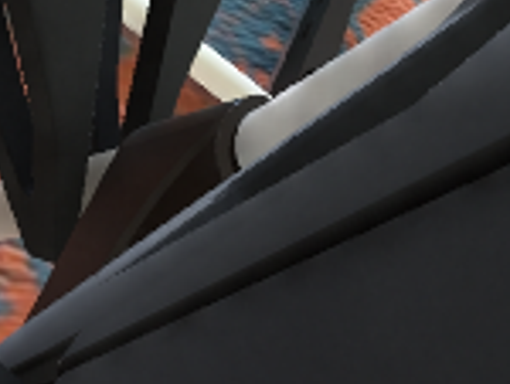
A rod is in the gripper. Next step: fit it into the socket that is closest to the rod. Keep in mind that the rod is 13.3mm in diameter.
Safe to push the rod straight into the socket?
No. Swing the rod's rear end 9° down in the image and 7° away from the camera, pivoting on its leading end. Then slide it straight in.
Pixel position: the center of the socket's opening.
x=259, y=150
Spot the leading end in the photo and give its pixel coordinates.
x=268, y=146
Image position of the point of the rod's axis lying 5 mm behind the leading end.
x=282, y=138
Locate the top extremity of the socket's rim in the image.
x=254, y=110
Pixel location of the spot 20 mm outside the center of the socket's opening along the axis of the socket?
x=331, y=132
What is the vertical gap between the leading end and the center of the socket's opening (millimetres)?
3 mm
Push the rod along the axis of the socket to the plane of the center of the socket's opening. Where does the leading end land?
x=258, y=149
